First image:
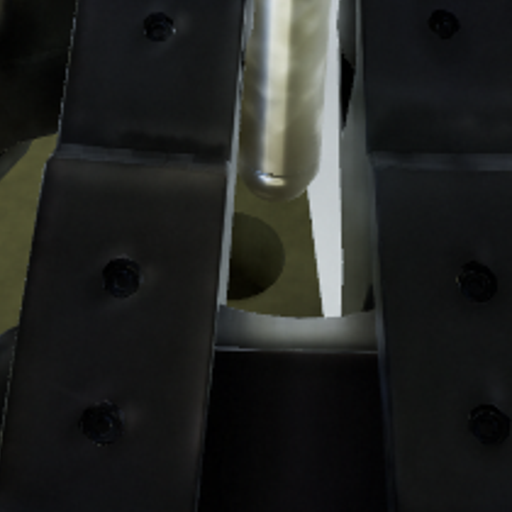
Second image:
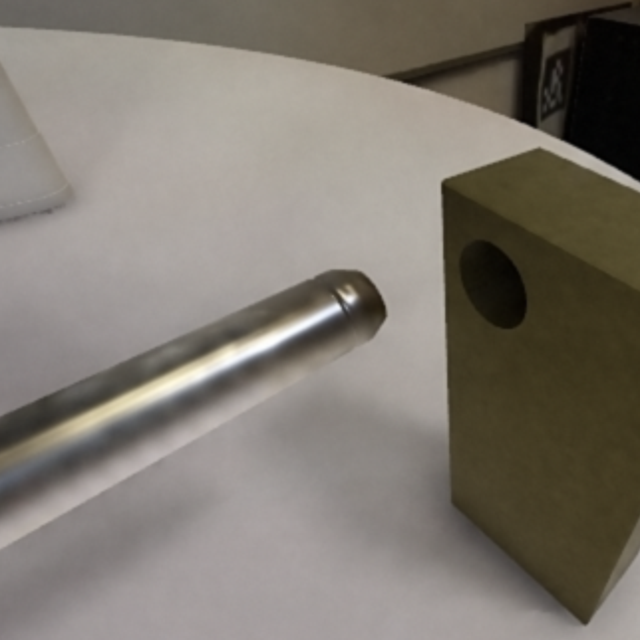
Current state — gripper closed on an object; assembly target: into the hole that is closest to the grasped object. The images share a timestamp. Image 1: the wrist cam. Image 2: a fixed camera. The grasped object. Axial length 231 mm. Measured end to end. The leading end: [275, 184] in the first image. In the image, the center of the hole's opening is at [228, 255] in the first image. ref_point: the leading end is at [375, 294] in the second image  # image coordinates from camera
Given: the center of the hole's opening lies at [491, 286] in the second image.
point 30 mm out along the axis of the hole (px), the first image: [228, 94]
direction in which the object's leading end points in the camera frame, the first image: [-0.04, 0.75, 0.67]
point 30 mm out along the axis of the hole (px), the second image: [325, 378]
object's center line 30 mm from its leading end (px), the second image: [127, 405]
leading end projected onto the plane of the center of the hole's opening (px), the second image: [467, 250]
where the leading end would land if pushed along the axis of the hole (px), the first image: [273, 275]

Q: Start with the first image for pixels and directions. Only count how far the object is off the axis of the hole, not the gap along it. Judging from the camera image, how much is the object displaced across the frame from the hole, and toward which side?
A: 6.1 mm toward the right

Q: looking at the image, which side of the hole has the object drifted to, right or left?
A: right
